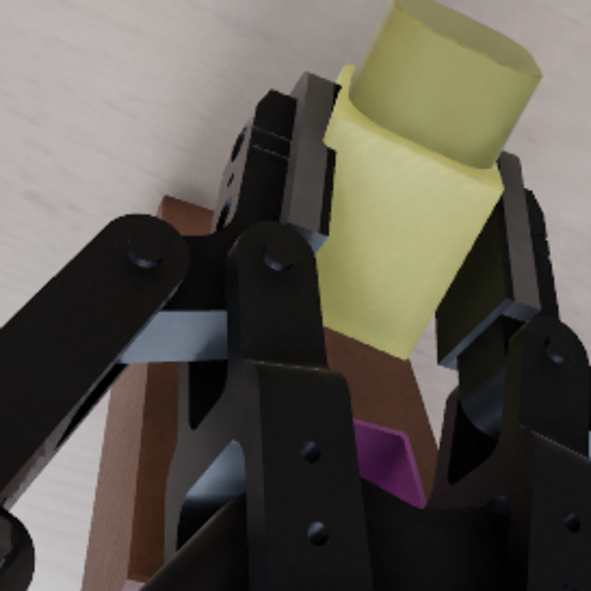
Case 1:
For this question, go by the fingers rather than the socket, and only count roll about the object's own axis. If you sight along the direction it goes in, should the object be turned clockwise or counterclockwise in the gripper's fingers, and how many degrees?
Counterclockwise, 10 degrees
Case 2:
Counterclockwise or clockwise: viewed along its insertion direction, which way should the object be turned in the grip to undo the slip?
It should be turned counterclockwise in the grip.
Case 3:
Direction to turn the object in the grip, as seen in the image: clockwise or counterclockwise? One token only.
counterclockwise
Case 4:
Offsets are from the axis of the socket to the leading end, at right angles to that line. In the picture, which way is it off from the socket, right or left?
left
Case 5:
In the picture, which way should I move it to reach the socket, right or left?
right
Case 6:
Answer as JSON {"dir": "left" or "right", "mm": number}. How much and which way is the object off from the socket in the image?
{"dir": "left", "mm": 20}
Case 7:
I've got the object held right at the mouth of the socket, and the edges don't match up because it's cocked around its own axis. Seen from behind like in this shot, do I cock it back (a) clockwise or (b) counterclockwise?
b
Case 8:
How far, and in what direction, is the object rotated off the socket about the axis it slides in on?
11 degrees clockwise
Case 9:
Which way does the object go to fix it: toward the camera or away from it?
Away from the camera, 5 mm.
